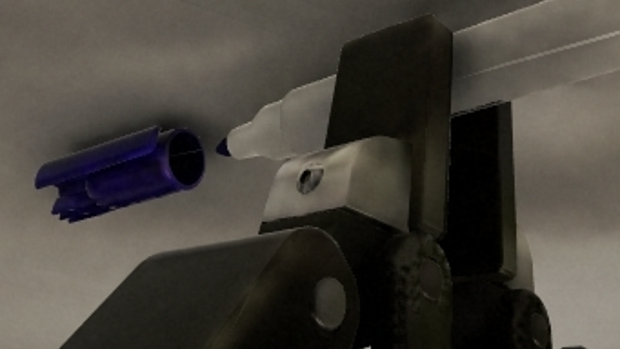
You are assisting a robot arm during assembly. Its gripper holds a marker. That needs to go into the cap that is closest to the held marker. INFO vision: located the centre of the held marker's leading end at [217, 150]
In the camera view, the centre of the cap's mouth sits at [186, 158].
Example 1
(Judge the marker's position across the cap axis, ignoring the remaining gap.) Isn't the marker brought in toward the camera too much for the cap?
Yes
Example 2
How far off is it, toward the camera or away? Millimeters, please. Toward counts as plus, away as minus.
+4.6 mm
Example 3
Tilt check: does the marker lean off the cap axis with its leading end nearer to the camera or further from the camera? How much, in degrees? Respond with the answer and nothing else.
further, 14 degrees
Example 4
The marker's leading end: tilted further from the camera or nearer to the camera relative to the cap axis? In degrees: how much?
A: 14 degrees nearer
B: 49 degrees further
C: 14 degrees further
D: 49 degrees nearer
C
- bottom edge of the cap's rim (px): [191, 184]
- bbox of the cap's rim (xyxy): [168, 131, 203, 185]
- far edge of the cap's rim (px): [202, 153]
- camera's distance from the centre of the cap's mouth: 17.4 cm
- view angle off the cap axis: 52 degrees
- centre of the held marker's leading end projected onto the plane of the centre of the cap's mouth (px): [174, 162]
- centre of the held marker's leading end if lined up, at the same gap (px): [228, 146]
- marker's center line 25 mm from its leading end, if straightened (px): [309, 125]
